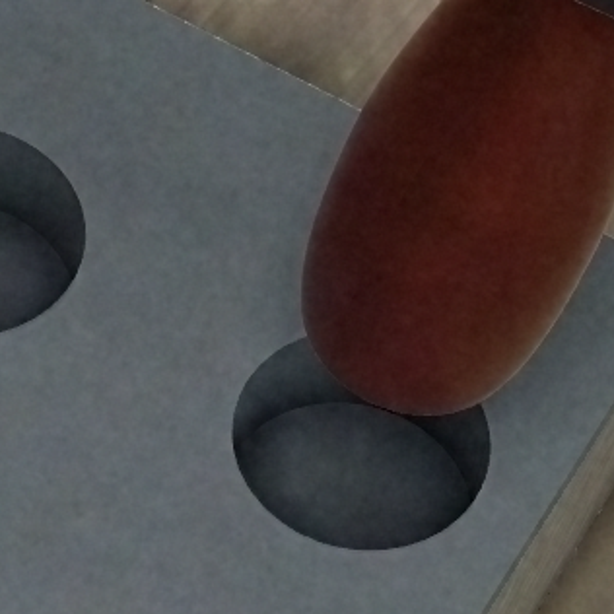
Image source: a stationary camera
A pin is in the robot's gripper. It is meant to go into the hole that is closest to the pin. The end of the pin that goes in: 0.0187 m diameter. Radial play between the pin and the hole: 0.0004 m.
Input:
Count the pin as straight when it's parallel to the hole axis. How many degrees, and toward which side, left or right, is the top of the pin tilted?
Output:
7 degrees, right
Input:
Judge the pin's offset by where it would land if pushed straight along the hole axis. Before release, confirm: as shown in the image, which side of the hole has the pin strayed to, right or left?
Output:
Right
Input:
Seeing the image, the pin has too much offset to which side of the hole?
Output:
The right
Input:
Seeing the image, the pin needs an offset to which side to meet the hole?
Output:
The left
